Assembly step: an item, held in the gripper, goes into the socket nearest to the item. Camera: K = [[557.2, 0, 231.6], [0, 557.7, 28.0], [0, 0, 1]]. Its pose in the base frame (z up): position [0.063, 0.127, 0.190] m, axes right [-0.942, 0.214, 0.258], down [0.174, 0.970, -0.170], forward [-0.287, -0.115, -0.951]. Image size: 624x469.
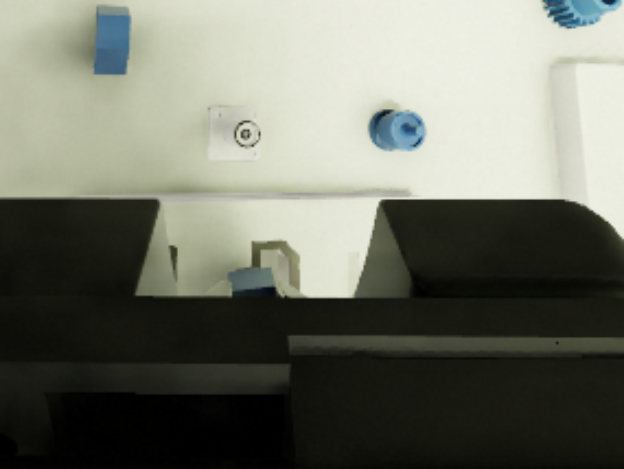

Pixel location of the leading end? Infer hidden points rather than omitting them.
(252, 296)

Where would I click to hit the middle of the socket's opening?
(275, 280)

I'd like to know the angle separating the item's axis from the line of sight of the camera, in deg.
18.0°

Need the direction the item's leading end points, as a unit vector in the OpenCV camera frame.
[0.00, 0.13, 0.99]

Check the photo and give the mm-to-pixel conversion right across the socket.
3.1

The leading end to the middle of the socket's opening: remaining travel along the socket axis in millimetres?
4.5 mm

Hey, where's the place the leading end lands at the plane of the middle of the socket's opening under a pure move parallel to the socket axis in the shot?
(248, 291)

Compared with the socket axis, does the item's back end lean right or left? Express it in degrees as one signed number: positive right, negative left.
-15.2

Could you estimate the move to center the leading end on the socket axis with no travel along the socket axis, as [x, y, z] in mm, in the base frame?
[-9.2, -0.6, 0.0]

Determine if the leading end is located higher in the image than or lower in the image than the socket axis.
lower

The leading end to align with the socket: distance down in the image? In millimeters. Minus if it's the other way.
-2.6

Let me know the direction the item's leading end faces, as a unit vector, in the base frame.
[-0.26, 0.02, -0.96]

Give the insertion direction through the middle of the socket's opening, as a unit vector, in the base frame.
[0.00, 0.00, -1.00]
